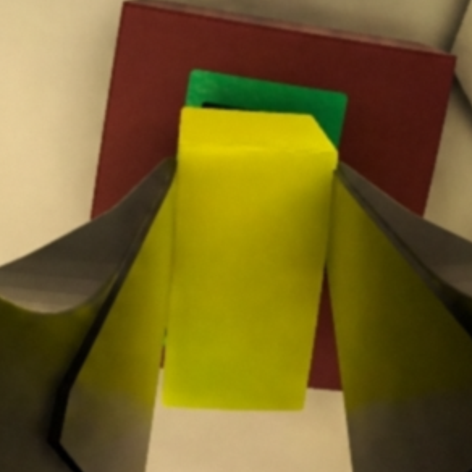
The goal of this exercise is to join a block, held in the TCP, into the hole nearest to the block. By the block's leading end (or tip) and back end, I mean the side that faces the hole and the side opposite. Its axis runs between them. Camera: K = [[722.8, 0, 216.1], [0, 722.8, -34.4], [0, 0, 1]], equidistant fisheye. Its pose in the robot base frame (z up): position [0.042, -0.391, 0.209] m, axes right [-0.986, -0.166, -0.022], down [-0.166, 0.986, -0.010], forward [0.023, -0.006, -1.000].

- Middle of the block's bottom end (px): [236, 232]
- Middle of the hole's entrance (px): [243, 227]
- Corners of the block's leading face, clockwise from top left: [181, 105], [312, 113], [286, 341], [166, 336]
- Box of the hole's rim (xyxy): [163, 101, 327, 339]
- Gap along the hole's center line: 11.9 mm
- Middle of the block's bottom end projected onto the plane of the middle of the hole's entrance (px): [236, 215]
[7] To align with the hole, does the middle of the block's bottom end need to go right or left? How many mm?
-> 1.6 mm right
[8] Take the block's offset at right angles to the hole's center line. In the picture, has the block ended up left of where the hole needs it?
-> Yes
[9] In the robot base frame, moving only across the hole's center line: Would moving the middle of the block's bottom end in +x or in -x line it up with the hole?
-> -x
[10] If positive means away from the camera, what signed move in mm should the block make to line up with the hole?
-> +3.2 mm
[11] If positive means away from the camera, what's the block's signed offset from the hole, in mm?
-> -3.2 mm
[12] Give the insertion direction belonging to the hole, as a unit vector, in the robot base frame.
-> [0.00, 0.00, -1.00]
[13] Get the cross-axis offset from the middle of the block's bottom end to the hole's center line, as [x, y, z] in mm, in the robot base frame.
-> [-2.2, 2.9, 0.0]
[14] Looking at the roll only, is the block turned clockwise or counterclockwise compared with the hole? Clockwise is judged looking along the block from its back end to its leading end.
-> Counterclockwise
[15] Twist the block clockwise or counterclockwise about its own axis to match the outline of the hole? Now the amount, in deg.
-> 5.2° clockwise
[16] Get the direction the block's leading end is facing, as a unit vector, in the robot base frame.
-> [0.06, -0.02, -1.00]
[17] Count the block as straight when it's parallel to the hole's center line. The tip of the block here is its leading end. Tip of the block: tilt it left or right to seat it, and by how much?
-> Right by 2.9°
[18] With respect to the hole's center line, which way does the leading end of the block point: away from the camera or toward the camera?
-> Toward
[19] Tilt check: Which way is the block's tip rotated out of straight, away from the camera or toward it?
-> The tip is rotated 1.8° toward the camera.
